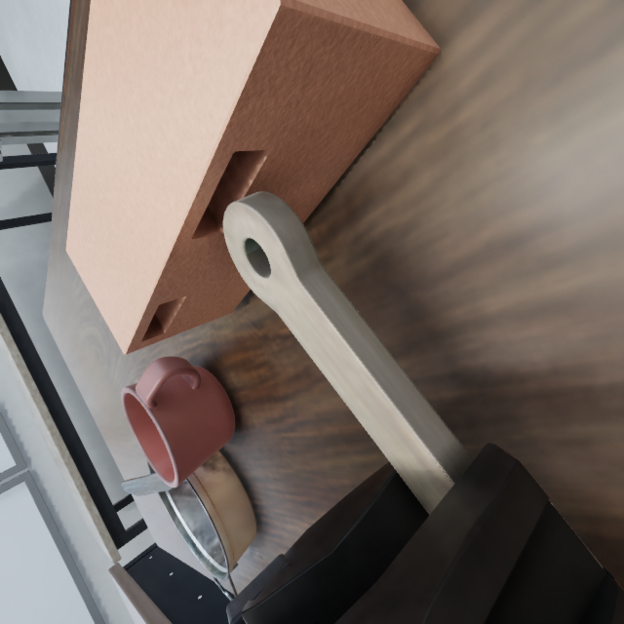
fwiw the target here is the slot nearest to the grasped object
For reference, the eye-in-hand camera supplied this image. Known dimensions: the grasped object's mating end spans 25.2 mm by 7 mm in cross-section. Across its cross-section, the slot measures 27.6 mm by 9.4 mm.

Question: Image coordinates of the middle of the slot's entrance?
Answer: x=227, y=198

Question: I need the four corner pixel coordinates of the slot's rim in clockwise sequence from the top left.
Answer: x=234, y=151, x=271, y=149, x=223, y=232, x=190, y=239

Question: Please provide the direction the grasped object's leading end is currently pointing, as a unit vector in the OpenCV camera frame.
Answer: [-0.60, -0.79, 0.12]

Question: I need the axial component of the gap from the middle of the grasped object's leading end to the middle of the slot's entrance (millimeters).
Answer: 1.9 mm

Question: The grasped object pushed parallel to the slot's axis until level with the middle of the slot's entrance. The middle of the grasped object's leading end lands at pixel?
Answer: x=231, y=202

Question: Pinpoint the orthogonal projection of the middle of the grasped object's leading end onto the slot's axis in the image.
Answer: x=232, y=205

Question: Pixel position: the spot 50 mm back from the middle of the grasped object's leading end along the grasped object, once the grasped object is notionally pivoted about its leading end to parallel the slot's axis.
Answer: x=359, y=400

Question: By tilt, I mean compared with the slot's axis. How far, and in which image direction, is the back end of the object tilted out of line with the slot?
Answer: 4° to the right

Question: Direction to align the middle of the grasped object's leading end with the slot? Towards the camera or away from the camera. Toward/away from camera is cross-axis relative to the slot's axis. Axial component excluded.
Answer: towards

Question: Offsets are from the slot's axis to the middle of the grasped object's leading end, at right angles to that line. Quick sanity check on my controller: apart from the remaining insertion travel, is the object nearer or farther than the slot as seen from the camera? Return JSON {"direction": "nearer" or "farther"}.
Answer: {"direction": "farther"}

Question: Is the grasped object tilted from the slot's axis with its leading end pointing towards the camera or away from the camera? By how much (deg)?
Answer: towards, 1 deg

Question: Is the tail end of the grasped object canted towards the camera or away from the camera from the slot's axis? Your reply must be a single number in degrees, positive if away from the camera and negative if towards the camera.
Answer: +1

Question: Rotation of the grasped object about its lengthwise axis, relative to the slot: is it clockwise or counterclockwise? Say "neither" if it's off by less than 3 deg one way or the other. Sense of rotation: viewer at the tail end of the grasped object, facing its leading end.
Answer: counterclockwise

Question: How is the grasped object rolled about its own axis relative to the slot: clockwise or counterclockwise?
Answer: counterclockwise

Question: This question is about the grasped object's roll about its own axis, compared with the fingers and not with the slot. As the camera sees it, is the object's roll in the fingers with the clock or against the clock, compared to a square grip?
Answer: with the clock
